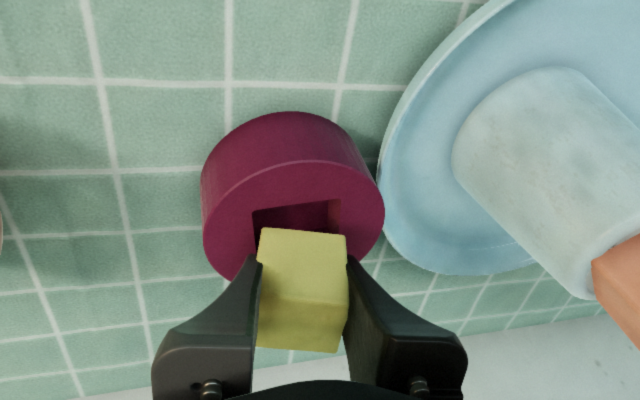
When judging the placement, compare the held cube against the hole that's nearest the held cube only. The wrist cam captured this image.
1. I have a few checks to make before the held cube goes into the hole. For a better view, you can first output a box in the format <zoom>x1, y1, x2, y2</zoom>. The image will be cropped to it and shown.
<zoom>180, 140, 430, 390</zoom>
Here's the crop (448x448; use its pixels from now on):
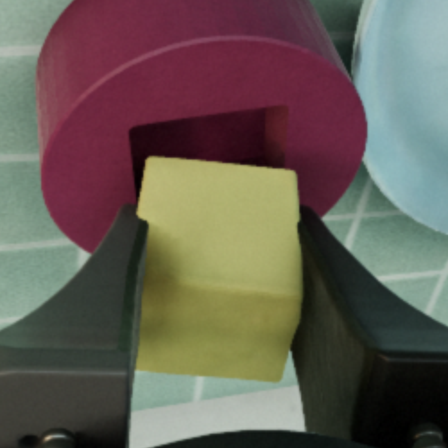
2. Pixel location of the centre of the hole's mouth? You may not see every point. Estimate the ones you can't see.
(211, 170)
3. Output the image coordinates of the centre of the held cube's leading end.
(216, 213)
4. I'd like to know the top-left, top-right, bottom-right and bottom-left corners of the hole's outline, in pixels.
(127, 126), (289, 102), (282, 208), (140, 232)
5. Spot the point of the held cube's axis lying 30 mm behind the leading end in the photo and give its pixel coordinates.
(208, 320)
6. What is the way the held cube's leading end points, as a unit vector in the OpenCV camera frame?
[0.02, -0.65, 0.76]
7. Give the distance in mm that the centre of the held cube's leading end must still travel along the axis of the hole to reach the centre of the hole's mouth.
8 mm
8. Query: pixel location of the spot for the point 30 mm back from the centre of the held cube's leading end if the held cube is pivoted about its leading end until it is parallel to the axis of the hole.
(244, 320)
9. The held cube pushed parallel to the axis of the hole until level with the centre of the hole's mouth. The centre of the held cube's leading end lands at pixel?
(209, 190)
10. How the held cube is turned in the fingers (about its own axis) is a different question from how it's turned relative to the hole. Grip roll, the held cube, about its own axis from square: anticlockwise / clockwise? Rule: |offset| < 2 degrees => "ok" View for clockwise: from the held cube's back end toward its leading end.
ok
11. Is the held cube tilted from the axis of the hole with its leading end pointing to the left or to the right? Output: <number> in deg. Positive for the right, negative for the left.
14.2
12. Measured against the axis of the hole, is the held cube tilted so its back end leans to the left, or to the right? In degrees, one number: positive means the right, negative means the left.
-14.2
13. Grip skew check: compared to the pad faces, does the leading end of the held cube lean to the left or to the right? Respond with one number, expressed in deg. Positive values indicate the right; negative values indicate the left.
4.6
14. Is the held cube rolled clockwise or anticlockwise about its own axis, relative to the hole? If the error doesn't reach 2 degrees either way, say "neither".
clockwise
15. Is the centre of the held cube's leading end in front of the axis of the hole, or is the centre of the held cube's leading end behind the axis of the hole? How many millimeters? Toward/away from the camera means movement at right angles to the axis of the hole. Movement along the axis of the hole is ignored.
behind, 7 mm
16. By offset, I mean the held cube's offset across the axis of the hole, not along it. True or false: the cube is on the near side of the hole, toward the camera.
False
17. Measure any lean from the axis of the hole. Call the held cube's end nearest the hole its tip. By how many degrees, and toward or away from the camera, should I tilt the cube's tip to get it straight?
4.0 degrees, toward the camera.
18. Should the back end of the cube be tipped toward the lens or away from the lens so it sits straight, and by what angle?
Away from the lens, 4.0°
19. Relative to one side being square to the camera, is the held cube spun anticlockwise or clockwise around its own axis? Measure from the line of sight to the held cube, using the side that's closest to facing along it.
clockwise
